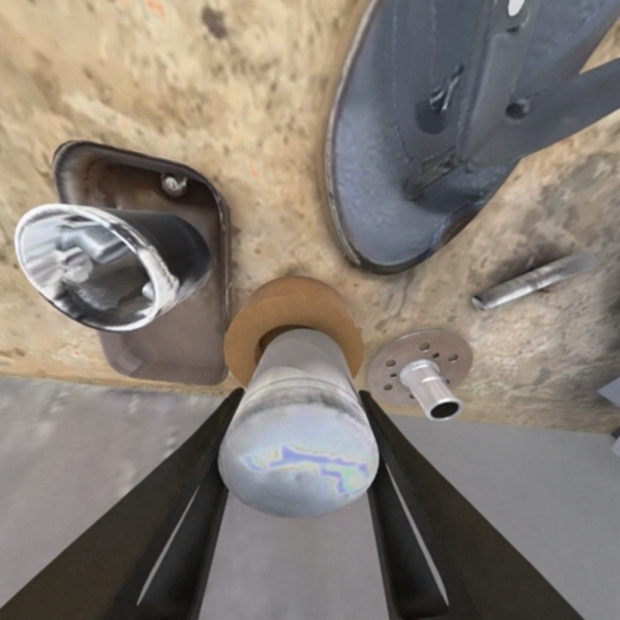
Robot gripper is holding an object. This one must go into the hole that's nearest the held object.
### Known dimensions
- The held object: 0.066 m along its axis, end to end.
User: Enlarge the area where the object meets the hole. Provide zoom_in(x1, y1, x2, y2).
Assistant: zoom_in(170, 300, 450, 580)
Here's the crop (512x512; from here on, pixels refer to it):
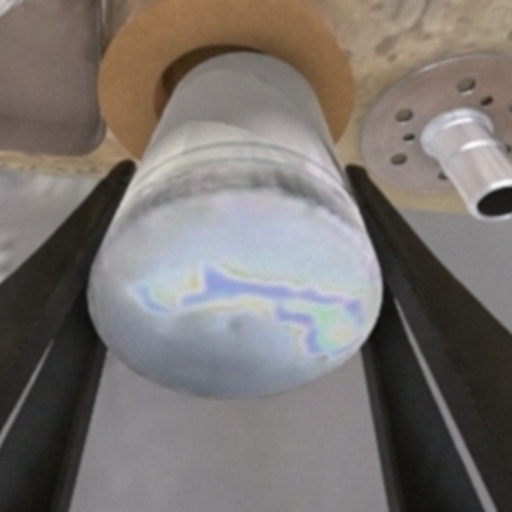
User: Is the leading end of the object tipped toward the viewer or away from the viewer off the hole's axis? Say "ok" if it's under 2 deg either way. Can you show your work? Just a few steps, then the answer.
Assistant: Leading end at (244, 125)
50 mm back along its center line: (241, 254)
If it were straight, that would be at (239, 279)
The difference has a component of 20.9 px toward the viewer
At about 2.31 px/mm, that's 20.9 / 2.31 = 9.0 mm
Its rear end leans asin(9.0 / 50) = 10° that way, so its leading end points away from the viewer
Answer: away
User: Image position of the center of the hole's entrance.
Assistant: (227, 108)
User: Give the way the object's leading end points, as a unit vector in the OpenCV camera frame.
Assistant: [-0.02, -0.30, 0.95]
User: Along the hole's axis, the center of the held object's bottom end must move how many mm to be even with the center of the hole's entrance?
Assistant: 9.6 mm
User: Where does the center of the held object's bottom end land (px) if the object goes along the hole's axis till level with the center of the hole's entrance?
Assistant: (244, 107)
